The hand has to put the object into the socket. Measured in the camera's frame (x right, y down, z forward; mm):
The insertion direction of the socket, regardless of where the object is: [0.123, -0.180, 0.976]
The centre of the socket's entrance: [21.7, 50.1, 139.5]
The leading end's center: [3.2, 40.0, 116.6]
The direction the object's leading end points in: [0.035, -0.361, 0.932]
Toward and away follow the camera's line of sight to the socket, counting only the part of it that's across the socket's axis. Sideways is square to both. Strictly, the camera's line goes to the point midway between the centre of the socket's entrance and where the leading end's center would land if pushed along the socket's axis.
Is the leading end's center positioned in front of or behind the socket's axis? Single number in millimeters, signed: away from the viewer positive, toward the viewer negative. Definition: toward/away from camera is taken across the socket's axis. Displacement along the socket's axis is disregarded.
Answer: -14
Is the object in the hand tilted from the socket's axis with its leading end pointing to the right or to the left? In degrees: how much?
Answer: 5 degrees left
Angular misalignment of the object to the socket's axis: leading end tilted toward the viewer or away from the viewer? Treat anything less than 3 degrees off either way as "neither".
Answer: Toward
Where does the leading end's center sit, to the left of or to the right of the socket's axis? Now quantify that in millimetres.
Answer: 16 mm left
